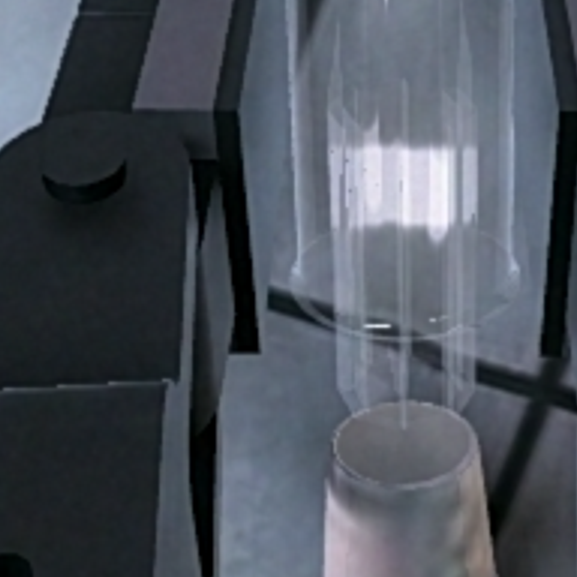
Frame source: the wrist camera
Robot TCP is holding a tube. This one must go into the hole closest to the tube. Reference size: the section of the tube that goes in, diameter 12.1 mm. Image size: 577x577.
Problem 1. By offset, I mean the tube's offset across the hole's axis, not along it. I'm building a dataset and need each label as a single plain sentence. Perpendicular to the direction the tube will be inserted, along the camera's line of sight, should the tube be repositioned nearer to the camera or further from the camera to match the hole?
It should be repositioned further from the camera.

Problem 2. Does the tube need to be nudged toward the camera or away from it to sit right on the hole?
Away from it

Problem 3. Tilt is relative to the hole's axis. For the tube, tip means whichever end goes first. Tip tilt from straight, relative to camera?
2° away from the camera.

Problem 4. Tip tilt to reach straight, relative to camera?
2° toward the camera.

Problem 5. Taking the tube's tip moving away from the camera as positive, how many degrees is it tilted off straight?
2°
